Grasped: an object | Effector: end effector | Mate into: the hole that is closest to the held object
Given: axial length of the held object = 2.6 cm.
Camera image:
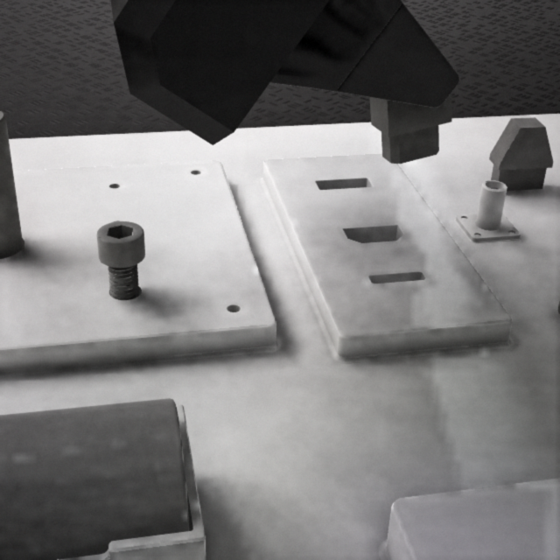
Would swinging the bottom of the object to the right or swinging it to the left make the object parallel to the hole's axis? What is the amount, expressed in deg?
left, 8°

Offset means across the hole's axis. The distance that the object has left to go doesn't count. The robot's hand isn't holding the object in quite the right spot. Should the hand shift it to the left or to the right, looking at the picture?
It should shift it to the left.

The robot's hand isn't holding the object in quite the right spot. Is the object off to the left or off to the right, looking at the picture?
It's off to the right.
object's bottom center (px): [412, 154]
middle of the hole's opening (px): [374, 233]
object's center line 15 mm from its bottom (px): [410, 108]
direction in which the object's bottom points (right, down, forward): [0.10, 0.85, 0.51]
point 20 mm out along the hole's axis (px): [380, 177]
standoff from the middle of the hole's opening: 27.9 mm
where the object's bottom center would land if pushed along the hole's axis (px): [402, 234]
